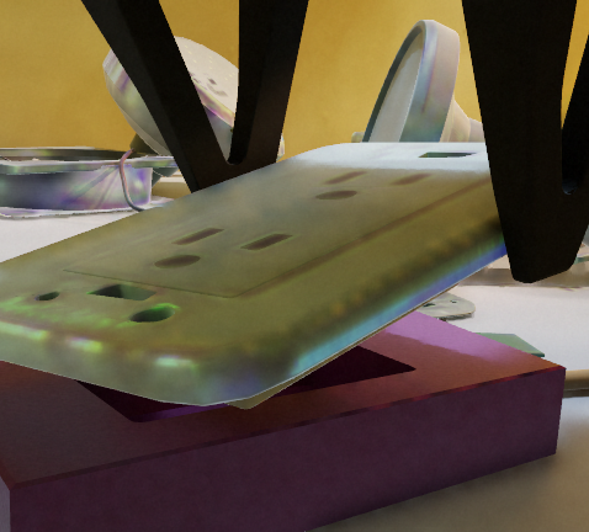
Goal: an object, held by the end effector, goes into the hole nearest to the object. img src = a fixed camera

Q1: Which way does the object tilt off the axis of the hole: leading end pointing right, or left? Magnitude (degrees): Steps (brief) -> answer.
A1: Leading end at (304, 329)
20 mm back along its center line: (286, 233)
If it were straight, that would be at (309, 229)
The difference has a component of 23.7 px left
At about 5.27 px/mm, that's 23.7 / 5.27 = 4.5 mm
Its upper end leans asin(4.5 / 20) = 13° that way, so its leading end points right
Answer: 13 degrees right
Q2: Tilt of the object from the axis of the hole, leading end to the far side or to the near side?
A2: Far side
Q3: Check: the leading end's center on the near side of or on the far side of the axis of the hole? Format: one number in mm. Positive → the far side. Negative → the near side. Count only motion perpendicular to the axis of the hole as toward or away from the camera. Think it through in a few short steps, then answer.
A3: Leading end at (304, 329), hole at (240, 366)
Gap along the axis ≈ 9.6 mm
Pushed straight in, it lands at (301, 376)
Its miss has a component of 7.6 px to the near side
Scale that way ≈ 1.67 px/mm
Offset = 7.6 / 1.67 = 4.6 mm
Answer: -4.6
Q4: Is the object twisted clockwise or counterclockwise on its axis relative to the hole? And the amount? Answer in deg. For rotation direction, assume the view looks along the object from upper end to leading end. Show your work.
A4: Across its leading end, its midline runs from (179, 400) to (401, 274)
Matched to the hole, that would run from (162, 390) to (420, 278)
So it's rolled about 11° counterclockwise
Answer: 11 degrees counterclockwise
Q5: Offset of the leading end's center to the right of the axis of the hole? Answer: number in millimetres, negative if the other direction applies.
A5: +12.2
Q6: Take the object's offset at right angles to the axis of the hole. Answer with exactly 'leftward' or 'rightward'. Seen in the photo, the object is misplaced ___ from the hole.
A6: rightward
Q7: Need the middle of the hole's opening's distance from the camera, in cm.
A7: 16.9 cm
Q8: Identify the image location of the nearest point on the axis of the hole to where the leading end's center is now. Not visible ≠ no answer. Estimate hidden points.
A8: (242, 320)
